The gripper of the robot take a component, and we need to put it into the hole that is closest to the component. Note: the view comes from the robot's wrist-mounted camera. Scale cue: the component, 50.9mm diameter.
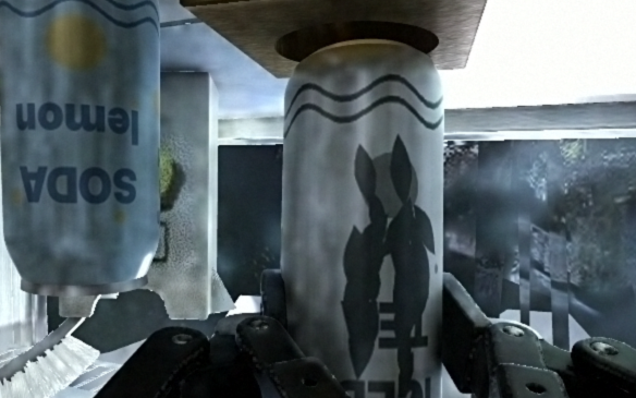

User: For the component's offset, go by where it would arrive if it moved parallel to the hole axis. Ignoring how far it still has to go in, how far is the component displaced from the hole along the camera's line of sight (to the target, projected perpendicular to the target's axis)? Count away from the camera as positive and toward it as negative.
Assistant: +3.5 mm

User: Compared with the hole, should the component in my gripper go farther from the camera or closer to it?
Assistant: It should go closer to the camera.

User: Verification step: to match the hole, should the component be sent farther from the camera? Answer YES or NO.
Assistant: NO

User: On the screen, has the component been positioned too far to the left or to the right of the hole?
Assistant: It has been positioned too far to the right.

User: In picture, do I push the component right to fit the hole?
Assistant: No

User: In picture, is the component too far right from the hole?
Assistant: Yes

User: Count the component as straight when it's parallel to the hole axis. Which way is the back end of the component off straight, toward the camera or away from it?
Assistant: Toward the camera, by 8°.

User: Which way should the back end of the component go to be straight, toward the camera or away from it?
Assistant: Away from the camera, by 8°.

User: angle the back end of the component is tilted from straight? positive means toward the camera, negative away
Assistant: +8°
